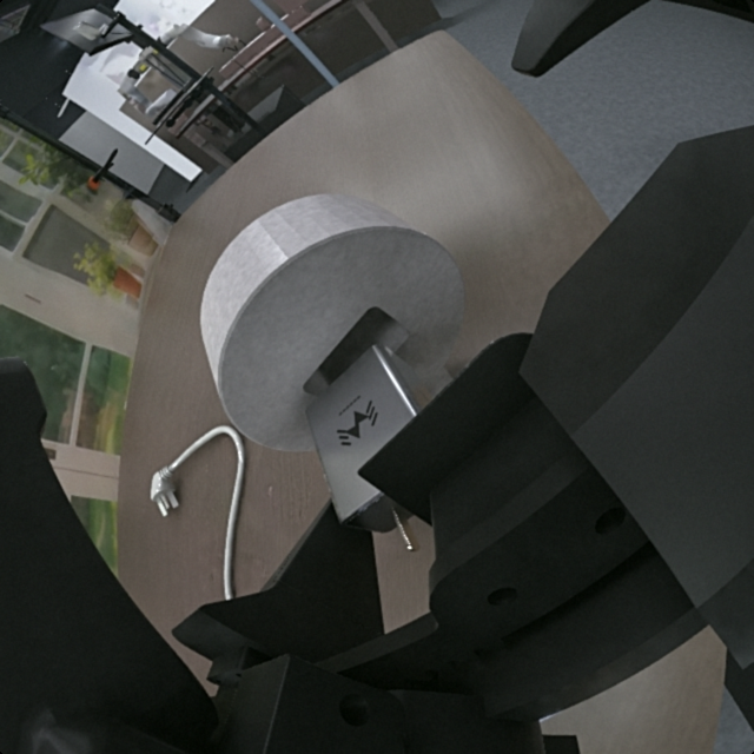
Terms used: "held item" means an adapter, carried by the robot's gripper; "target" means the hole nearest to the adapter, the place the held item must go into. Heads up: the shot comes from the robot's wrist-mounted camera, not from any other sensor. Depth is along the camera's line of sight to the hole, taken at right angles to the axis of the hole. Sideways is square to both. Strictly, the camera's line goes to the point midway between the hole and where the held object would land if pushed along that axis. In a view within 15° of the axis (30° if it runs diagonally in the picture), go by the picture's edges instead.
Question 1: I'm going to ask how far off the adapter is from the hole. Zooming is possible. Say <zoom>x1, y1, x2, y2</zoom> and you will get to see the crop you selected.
<zoom>250, 160, 660, 570</zoom>
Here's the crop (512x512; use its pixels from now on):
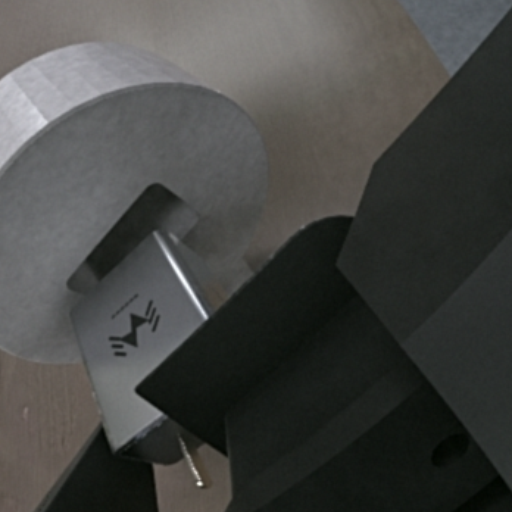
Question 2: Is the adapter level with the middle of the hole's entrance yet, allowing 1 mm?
No
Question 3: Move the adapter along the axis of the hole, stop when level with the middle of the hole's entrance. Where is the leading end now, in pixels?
[126, 271]
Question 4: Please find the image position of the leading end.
[137, 288]
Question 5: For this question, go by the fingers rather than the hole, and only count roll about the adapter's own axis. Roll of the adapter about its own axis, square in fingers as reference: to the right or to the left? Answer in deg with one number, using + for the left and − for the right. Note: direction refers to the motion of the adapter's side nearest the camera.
-5.7
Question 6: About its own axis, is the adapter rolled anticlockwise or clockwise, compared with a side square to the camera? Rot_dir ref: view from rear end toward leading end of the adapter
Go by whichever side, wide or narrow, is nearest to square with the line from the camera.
Anticlockwise
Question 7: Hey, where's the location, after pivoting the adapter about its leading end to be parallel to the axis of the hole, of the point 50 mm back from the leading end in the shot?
[226, 410]
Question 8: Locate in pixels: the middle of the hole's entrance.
[134, 249]
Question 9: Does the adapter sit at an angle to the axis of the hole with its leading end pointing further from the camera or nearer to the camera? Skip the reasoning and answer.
Further
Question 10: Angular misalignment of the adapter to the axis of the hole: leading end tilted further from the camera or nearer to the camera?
Further
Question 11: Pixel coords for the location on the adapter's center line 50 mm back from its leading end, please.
[198, 416]
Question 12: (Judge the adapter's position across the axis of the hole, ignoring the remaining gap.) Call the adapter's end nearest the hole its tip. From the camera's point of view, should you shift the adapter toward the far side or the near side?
The near side
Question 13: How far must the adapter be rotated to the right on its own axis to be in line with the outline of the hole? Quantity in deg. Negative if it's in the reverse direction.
-2.6
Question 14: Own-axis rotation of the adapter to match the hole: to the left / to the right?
Left
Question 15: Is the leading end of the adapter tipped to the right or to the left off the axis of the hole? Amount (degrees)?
Right, 7.3 degrees
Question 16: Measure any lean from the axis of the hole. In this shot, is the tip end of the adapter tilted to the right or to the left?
It's tilted to the right.
